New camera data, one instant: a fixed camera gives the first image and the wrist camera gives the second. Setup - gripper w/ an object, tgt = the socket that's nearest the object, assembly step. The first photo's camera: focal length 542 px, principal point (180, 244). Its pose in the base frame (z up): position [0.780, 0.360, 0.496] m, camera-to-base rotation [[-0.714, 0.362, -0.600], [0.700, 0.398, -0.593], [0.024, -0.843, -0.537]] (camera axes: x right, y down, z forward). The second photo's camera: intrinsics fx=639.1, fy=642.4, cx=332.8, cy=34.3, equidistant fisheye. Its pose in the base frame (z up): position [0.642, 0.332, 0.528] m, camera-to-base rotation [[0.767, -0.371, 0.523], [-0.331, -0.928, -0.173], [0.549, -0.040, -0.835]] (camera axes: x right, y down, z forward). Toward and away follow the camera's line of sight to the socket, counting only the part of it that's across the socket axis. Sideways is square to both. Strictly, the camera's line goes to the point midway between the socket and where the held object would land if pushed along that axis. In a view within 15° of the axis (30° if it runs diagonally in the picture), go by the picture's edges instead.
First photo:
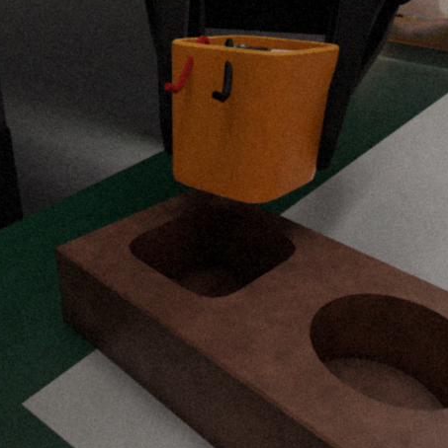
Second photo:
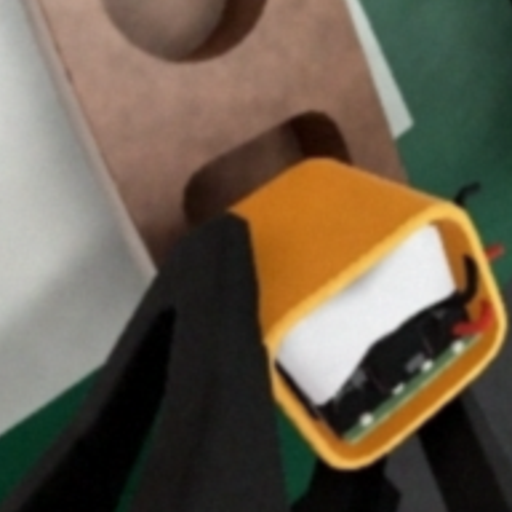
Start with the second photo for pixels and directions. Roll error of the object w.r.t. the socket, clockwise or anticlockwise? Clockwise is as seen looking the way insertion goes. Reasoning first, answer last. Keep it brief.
Across its leading end, its midline runs from (211, 309) to (356, 206)
Matched to the socket, that would run from (206, 301) to (360, 214)
So it's rolled about 7° anticlockwise
=> anticlockwise

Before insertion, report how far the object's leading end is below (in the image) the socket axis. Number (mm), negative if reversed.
7.0

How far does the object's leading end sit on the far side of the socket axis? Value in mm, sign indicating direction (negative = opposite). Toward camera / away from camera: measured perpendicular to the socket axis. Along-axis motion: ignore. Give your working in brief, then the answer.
The second photo: leading end at (286, 257), socket at (285, 216)
The first photo: leading end at (244, 180), socket at (212, 246)
Let g be the gap along the axis, d the offset away from the second photo's camera, and s the offset downward in the second photo
s ≈ 7.0 mm
In the second photo it looks 2.9 mm out along the axis: 0.52 g + 0.85 d - 0.04 s = 2.9
In the first photo it looks 17.9 mm out along the axis: 0.84 g + 0.03 d + 0.54 s = 17.9
Solving: g = 17.0 mm, d = -6.7 mm
=> -6.7

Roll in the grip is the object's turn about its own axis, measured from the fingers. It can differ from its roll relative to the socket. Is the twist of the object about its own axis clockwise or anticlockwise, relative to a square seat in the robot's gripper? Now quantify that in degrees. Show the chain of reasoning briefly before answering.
Across its leading end, its midline runs from (211, 309) to (356, 206)
Square in the fingers, that would run from (241, 333) to (331, 179)
So it's rolled about 29° clockwise
=> clockwise, 29 degrees

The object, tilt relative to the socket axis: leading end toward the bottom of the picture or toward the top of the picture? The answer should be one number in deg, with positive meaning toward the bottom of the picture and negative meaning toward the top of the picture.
-7
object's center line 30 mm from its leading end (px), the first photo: (255, 60)
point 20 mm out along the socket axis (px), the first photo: (217, 179)
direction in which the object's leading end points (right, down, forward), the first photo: [-0.04, 0.90, 0.43]
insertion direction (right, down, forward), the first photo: [-0.02, 0.84, 0.54]
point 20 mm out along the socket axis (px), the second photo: (340, 238)
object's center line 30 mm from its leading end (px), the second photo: (383, 335)
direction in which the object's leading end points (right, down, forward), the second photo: [-0.50, -0.07, 0.87]
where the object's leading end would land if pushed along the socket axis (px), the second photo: (243, 235)
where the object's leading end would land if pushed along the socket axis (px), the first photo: (238, 235)

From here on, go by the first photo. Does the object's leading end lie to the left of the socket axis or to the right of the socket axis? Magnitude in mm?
right, 6.9 mm
